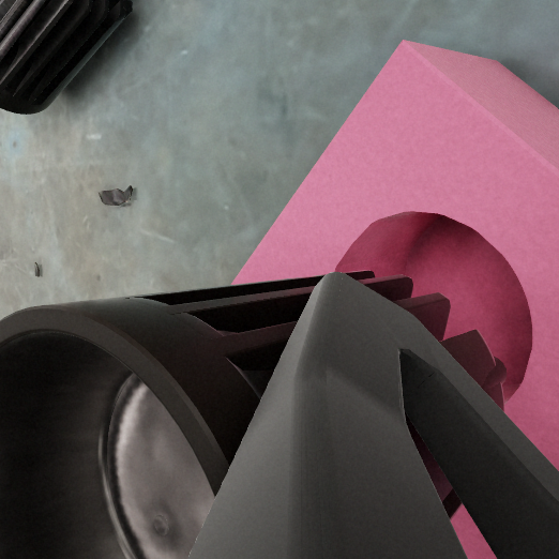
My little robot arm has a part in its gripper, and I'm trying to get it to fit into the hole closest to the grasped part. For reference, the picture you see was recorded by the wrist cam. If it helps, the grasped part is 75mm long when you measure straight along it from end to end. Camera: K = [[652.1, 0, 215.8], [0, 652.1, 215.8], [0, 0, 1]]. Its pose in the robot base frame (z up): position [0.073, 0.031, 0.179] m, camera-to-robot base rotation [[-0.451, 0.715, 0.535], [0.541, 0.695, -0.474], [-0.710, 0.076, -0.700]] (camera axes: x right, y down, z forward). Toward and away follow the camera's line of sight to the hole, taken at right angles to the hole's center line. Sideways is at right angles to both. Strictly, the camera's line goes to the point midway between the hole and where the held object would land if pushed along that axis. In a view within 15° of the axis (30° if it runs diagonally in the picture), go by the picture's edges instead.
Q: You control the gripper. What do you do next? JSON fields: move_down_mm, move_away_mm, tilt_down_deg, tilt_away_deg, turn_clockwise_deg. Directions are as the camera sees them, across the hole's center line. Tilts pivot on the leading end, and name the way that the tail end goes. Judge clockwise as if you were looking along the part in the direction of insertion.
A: {"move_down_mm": -9.2, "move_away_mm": 0.9, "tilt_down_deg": -1, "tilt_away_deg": 7, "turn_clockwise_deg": 0}
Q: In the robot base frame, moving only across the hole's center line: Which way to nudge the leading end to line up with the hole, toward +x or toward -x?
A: -x
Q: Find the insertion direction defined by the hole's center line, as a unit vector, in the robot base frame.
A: [0.00, 0.00, -1.00]
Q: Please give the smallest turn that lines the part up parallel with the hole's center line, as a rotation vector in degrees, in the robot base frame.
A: [3, 7, 0]
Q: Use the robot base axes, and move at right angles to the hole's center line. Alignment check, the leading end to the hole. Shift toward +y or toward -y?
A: -y
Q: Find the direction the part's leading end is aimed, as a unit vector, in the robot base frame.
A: [0.12, -0.05, -0.99]
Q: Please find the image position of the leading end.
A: (386, 384)
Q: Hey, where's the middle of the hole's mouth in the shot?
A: (419, 319)
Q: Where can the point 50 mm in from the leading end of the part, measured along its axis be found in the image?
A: (222, 473)
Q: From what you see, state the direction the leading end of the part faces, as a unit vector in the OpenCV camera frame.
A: [0.63, -0.02, 0.78]
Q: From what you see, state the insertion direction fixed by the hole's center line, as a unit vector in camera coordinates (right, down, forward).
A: [0.71, -0.08, 0.70]
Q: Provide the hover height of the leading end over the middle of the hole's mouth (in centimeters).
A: 2.25 cm
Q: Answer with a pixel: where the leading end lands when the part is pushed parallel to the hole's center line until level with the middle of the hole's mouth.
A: (442, 357)
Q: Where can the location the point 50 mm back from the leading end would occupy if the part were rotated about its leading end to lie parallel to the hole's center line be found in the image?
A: (190, 480)
